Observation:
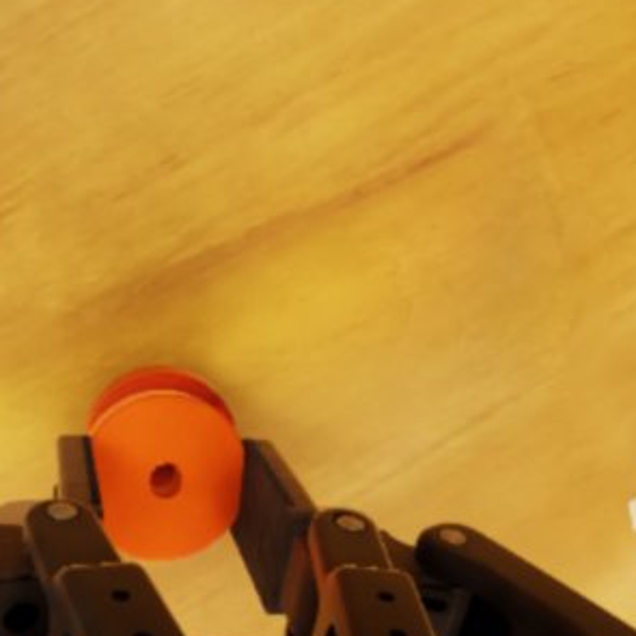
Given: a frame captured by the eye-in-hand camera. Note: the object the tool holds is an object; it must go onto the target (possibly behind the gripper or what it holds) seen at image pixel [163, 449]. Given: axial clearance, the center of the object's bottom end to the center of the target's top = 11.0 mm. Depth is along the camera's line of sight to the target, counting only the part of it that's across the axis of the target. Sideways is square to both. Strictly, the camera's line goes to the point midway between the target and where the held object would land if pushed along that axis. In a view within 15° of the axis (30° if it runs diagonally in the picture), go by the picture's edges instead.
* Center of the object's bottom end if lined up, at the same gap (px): (170, 466)
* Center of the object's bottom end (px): (158, 471)
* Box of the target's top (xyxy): [86, 374, 238, 519]
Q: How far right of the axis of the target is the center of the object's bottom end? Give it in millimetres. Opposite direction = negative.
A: -2.8
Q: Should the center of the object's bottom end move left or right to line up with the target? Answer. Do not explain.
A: Right
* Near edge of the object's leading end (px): (126, 396)
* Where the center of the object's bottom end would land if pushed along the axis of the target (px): (152, 454)
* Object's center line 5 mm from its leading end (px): (162, 475)
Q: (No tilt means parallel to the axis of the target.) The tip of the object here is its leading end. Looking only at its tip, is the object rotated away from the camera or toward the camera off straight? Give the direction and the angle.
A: Away from the camera, 9.4°
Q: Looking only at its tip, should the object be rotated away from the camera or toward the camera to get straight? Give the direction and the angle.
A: Toward the camera, 9.4°
